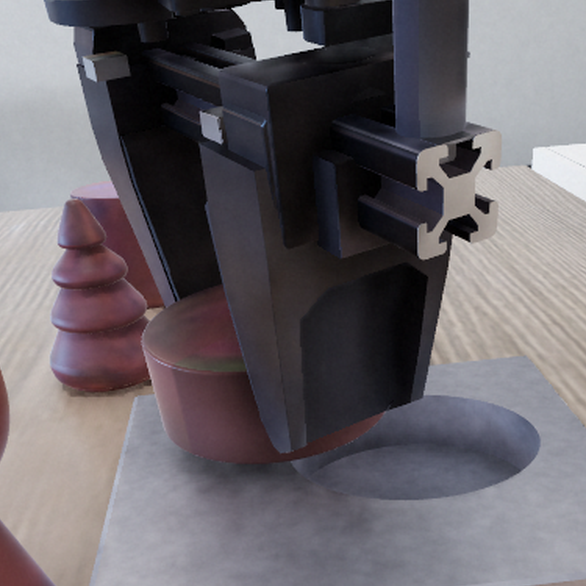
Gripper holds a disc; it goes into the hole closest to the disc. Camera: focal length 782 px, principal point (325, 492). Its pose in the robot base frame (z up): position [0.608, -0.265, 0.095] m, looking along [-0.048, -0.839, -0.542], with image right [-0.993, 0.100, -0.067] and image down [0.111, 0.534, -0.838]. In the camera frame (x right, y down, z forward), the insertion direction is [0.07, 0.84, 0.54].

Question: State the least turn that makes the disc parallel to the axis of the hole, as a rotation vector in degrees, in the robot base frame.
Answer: [7, -2, 0]

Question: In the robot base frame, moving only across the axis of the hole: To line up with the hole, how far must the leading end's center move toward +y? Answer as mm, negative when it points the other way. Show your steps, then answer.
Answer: Move to the right ≈ 23.7 mm, along [-1.00, 0.09, 0.00]
Move away from the viewer ≈ -8.3 mm, along [-0.09, -1.00, 0.00]
y: 23.7 × 0.09 + -8.3 × -1.0 = 10.4 mm
Answer: +10.4

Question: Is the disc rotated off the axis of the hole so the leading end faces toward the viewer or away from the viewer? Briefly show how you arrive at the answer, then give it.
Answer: Leading end at (276, 409)
10 mm back along its center line: (268, 361)
If it were straight, that would be at (270, 357)
The difference has a component of 2.8 px toward the viewer
At about 2.33 px/mm, that's 2.8 / 2.33 = 1.2 mm
Its upper end leans asin(1.2 / 10) = 7° that way, so its leading end points away from the viewer
Answer: Away

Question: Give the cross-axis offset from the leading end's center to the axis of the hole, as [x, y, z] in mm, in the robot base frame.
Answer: [-22.9, 10.4, 0.0]

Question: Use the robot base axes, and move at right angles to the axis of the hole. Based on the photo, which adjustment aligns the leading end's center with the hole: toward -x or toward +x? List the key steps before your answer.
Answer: Move to the right ≈ 23.7 mm, along [-1.00, 0.09, 0.00]
Move away from the viewer ≈ -8.3 mm, along [-0.09, -1.00, 0.00]
x: 23.7 × -1.0 + -8.3 × -0.09 = -23.0 mm
Answer: -x

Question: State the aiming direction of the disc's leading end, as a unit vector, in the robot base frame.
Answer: [-0.04, -0.12, -0.99]

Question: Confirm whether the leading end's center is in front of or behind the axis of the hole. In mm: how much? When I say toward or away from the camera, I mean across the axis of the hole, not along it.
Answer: Behind, 8.3 mm

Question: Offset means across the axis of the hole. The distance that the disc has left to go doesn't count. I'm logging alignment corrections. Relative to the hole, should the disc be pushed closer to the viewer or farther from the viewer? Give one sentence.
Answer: It should be pushed closer to the viewer.

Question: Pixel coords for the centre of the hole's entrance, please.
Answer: (413, 441)

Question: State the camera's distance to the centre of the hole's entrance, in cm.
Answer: 13.7 cm

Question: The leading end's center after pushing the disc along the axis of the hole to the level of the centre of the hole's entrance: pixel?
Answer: (278, 428)
